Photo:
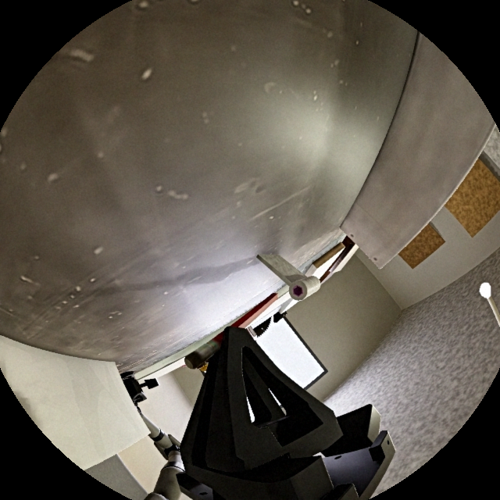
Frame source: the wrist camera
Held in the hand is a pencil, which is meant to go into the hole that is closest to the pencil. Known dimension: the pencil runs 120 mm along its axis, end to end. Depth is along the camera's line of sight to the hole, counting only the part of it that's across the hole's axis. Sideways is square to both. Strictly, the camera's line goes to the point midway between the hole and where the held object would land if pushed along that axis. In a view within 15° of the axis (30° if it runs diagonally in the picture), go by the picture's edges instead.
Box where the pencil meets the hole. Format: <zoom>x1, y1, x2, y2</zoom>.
<zoom>230, 240, 330, 340</zoom>
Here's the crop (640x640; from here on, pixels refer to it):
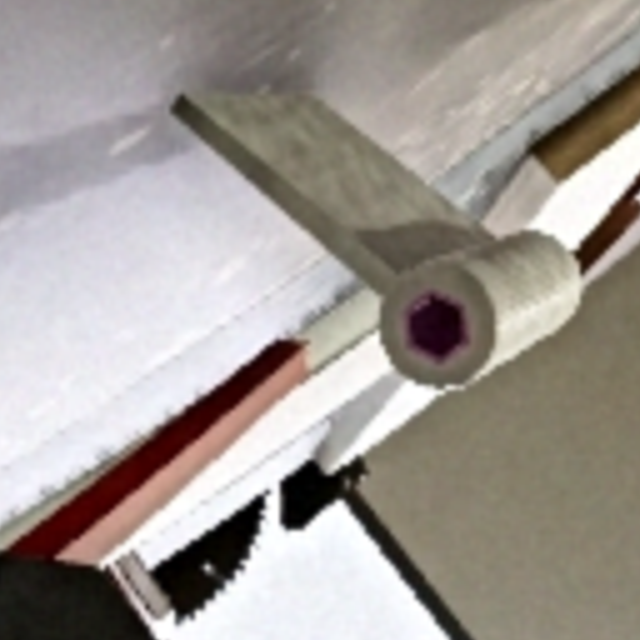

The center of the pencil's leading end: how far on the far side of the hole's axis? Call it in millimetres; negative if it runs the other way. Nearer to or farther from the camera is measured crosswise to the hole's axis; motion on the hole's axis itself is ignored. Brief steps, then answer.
Leading end at (307, 342), hole at (436, 326)
Gap along the axis ≈ 19.8 mm
Pushed straight in, it lands at (362, 321)
Its miss has a component of 66.3 px farther from the camera
Scale that way ≈ 5.48 px/mm
Offset = 66.3 / 5.48 = 12.1 mm
=> +12.1

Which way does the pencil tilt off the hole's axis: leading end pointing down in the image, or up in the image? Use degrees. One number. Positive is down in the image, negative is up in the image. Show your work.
Leading end at (307, 342)
50 mm back along its center line: (159, 469)
If it were straight, that would be at (111, 411)
The difference has a component of 71.0 px down in the image
At about 8.33 px/mm, that's 71.0 / 8.33 = 8.5 mm
Its back end leans asin(8.5 / 50) = 10° that way, so its leading end points up in the image
=> -10

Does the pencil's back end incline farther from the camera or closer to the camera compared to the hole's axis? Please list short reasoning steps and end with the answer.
Leading end at (307, 342)
50 mm back along its center line: (159, 469)
If it were straight, that would be at (111, 411)
The difference has a component of 19.9 px closer to the camera
At about 6.57 px/mm, that's 19.9 / 6.57 = 3.0 mm
Its back end leans asin(3.0 / 50) = 3° that way, so its leading end points farther from the camera
=> Closer
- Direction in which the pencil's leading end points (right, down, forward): [0.47, -0.11, 0.87]
